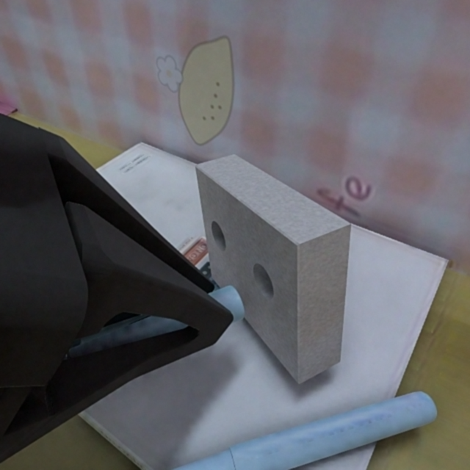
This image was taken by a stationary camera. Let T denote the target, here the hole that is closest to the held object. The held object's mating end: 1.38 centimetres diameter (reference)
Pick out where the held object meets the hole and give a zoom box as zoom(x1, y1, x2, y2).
zoom(130, 180, 330, 380)
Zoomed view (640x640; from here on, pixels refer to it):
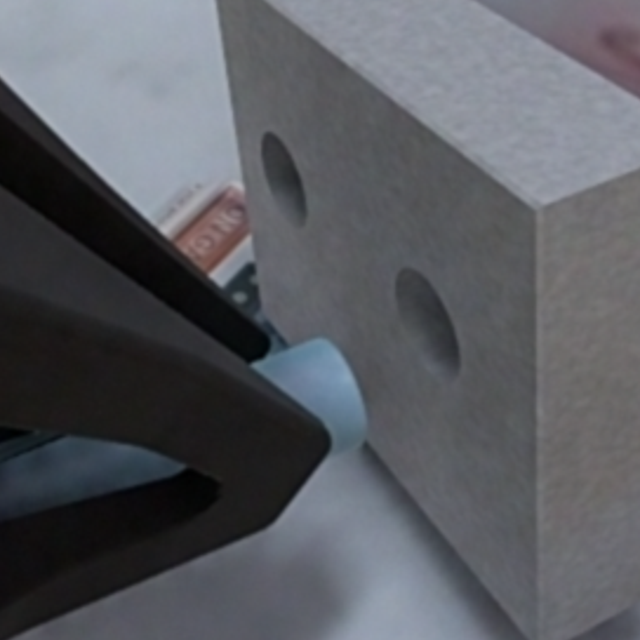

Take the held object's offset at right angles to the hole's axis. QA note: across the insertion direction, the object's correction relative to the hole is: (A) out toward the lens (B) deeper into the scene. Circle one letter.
A

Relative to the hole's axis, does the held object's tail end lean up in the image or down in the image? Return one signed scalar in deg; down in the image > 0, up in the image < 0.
-1
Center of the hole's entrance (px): (426, 325)
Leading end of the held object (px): (341, 390)
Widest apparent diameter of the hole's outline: 125 px
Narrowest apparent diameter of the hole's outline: 47 px
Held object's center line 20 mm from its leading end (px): (187, 454)
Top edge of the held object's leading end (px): (320, 336)
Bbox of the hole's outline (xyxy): [395, 267, 460, 383]
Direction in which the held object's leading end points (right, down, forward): [0.89, -0.31, 0.34]
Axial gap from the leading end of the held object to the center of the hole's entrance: 11 mm
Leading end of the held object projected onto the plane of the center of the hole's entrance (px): (422, 356)
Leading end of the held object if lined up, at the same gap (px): (343, 360)
